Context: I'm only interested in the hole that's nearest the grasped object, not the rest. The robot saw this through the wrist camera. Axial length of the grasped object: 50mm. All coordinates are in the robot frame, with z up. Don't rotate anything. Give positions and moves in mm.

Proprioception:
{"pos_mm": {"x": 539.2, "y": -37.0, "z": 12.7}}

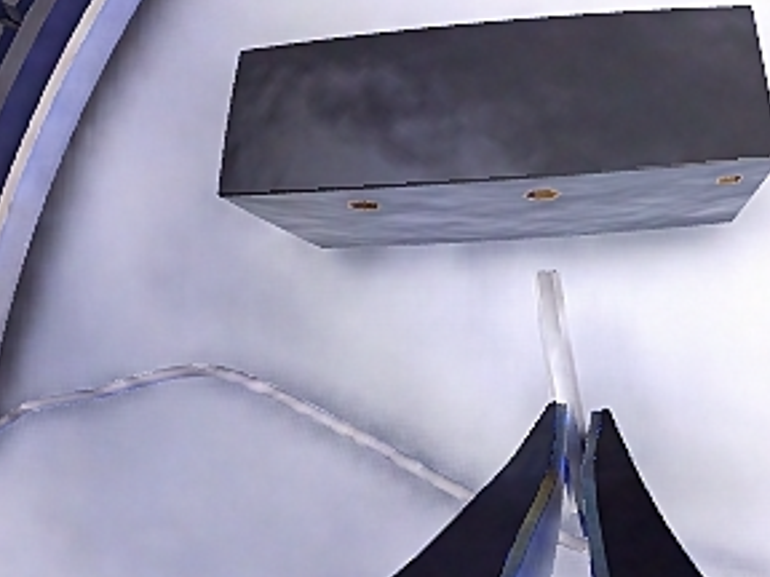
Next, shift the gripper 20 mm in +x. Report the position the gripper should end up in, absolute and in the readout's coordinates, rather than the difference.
{"x": 559.2, "y": -37.0, "z": 12.7}
